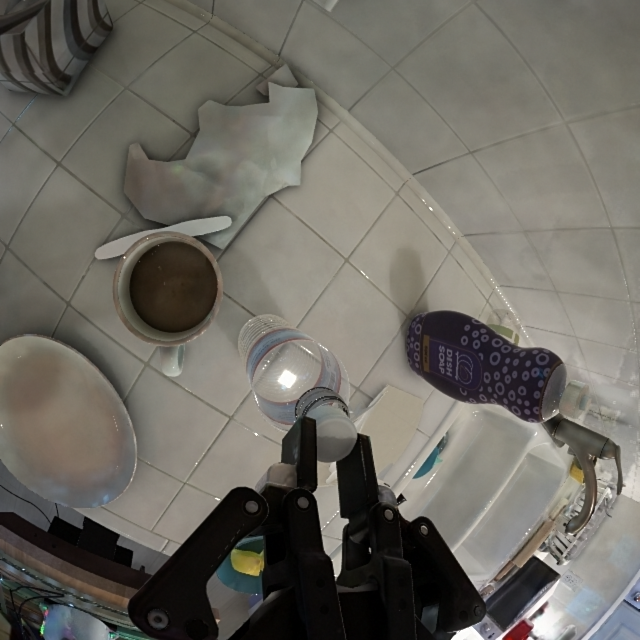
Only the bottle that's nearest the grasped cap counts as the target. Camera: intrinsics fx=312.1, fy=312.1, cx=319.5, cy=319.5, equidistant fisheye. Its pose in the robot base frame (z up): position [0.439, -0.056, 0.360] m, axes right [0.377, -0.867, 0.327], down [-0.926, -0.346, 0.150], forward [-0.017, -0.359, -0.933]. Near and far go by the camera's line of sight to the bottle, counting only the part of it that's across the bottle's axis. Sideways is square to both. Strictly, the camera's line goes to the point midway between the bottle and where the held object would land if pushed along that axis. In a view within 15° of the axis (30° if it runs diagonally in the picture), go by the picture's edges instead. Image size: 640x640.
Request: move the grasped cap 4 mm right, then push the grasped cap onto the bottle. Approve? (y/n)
No. Swing the grasped cap's back end 4° away from the camera, pivoting on its leading end. Then make that move, and slide it straight on.
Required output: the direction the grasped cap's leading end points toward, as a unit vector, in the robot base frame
[-0.02, -0.07, -1.00]
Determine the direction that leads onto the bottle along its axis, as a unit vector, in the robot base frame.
[0.00, 0.00, -1.00]
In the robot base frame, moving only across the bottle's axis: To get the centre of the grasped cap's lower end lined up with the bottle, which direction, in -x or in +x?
+x
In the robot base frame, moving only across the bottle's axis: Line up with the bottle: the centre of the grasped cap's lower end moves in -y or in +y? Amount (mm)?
-y, 2 mm
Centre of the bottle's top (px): (328, 422)
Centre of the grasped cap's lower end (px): (324, 429)
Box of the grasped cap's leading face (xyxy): [299, 405, 349, 451]
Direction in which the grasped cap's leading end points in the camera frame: [-0.27, -0.11, 0.96]
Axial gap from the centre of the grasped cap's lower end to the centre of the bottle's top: 3 mm
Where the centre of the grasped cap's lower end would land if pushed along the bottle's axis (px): (322, 426)
